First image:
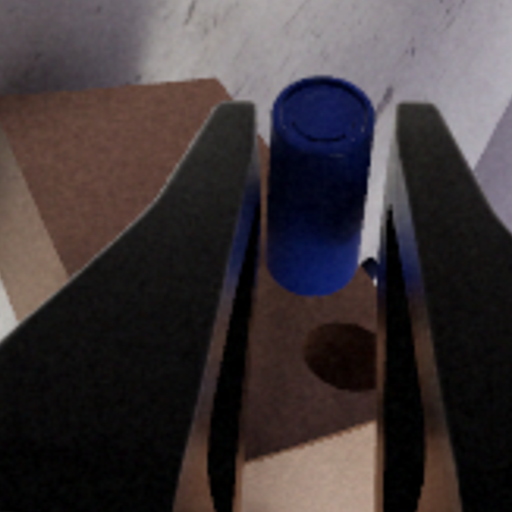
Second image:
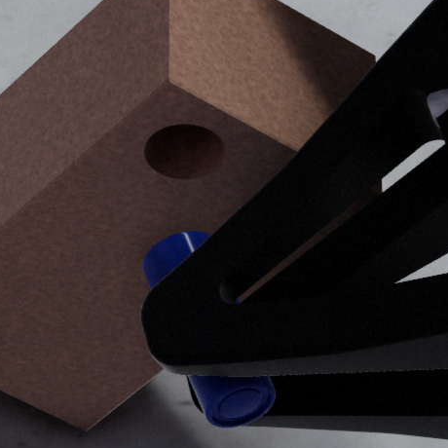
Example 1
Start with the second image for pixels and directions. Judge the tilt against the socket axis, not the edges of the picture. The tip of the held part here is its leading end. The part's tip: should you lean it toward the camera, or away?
away
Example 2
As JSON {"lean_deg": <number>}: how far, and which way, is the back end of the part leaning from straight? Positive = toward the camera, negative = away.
{"lean_deg": -4}
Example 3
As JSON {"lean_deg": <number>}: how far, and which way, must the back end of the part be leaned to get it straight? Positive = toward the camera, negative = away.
{"lean_deg": 4}
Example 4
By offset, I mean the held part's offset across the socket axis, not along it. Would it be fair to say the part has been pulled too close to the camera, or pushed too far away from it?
pushed
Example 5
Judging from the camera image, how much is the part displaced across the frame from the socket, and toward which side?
1 mm toward the left
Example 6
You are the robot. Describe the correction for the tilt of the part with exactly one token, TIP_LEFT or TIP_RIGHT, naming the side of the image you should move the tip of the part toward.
TIP_RIGHT
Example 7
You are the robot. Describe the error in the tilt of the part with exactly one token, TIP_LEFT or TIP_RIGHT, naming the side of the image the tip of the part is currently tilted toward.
TIP_LEFT
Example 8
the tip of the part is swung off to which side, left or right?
left
